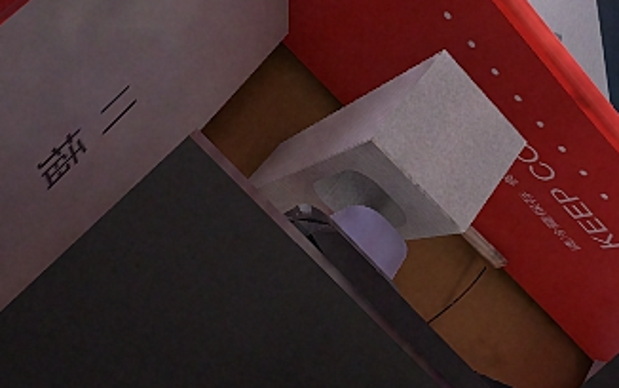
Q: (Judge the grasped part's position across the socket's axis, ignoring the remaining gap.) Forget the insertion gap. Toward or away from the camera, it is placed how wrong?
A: Too much toward the camera
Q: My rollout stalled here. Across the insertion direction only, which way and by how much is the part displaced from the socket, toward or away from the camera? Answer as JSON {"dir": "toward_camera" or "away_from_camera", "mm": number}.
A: {"dir": "toward_camera", "mm": 2.4}
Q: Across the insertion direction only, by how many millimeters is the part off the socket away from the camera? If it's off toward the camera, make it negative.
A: -2.4 mm
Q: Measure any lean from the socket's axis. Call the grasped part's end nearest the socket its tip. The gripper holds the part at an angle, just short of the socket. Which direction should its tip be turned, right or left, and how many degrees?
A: Right, 2 degrees
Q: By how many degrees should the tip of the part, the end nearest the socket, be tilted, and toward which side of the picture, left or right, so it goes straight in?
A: 2° to the right
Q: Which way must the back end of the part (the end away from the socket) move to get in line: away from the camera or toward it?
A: Away from the camera
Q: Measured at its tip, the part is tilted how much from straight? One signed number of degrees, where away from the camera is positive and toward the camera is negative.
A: +14°
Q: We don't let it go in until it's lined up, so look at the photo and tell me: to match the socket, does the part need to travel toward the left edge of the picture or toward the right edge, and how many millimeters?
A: Toward the left edge, 5.8 mm
